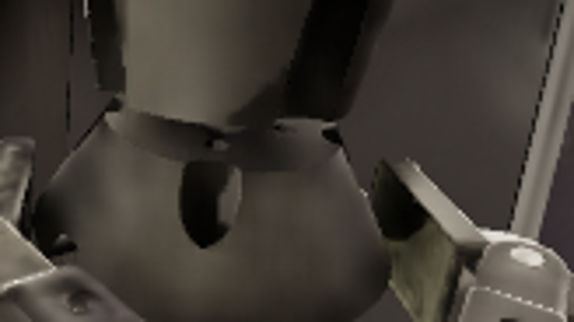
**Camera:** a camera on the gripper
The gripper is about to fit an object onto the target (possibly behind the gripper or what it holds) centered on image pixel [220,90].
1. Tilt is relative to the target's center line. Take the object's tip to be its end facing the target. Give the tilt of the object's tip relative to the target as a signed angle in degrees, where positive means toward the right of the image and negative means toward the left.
+1.6°
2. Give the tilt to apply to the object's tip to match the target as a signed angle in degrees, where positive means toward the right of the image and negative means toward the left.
-1.6°
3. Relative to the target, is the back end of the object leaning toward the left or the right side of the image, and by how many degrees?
Toward the left side, 1.6 degrees
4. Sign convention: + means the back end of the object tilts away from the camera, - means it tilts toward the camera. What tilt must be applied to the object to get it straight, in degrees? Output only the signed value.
-5.5
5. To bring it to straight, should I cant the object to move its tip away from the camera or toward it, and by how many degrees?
Tip away from the camera, 5.5°
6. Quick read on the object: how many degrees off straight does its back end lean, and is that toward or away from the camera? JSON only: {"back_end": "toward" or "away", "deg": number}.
{"back_end": "away", "deg": 5.5}
